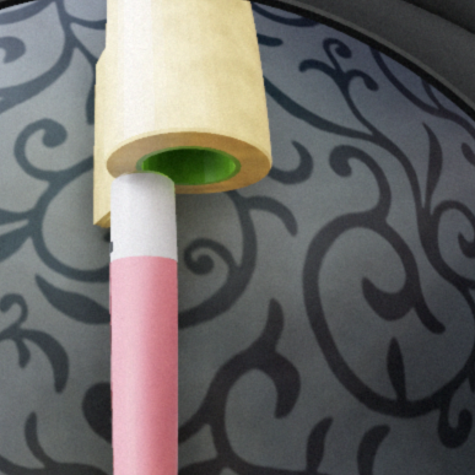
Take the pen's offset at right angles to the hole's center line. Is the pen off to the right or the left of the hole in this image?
The left
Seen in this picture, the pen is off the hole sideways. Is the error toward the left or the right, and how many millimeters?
Toward the left, 8 mm
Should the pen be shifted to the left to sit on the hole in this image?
No
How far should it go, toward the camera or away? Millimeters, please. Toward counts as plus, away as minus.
+5 mm
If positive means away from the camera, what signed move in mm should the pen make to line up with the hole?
-5 mm
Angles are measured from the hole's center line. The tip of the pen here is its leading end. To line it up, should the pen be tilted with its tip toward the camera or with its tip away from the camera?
Tilt it 2° with its tip toward the camera.
